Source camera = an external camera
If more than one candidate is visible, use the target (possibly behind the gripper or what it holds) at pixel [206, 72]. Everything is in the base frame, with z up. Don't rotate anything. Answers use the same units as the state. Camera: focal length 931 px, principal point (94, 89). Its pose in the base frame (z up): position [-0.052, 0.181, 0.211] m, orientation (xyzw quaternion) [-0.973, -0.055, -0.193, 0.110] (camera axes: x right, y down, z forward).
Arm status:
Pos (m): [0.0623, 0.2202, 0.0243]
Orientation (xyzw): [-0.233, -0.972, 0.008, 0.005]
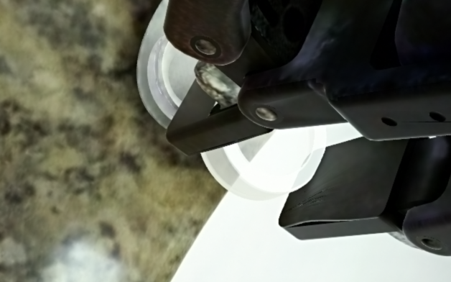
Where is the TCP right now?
[0.0623, 0.2202, 0.0243]
